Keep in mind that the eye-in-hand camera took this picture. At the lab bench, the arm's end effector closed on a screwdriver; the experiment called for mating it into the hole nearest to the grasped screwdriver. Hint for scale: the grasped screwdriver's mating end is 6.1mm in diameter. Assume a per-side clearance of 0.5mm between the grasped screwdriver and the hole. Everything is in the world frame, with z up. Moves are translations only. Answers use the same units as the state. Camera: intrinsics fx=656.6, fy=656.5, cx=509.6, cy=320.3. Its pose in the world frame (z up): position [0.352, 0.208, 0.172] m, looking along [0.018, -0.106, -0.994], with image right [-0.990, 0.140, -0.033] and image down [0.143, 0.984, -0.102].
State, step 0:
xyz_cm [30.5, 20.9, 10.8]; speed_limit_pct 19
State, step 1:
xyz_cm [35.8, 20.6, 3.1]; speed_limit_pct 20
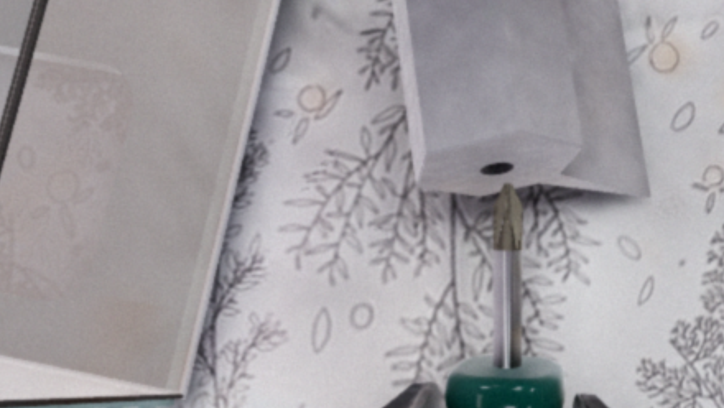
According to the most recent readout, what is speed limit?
20%
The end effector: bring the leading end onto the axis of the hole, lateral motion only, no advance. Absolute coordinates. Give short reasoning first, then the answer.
Now at [35.8, 20.6, 3.1]
Move by [0.2, 0.0, -0.3]
x: 35.8 + 0.2 = 36.0
y: 20.6 + 0.0 = 20.6
z: 3.1 - 0.3 = 2.8
Final answer: [36.0, 20.6, 2.8]
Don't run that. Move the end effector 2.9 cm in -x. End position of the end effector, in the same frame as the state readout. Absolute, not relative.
[32.9, 20.6, 3.1]
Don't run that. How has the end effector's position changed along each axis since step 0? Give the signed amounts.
[5.3, -0.3, -7.7]
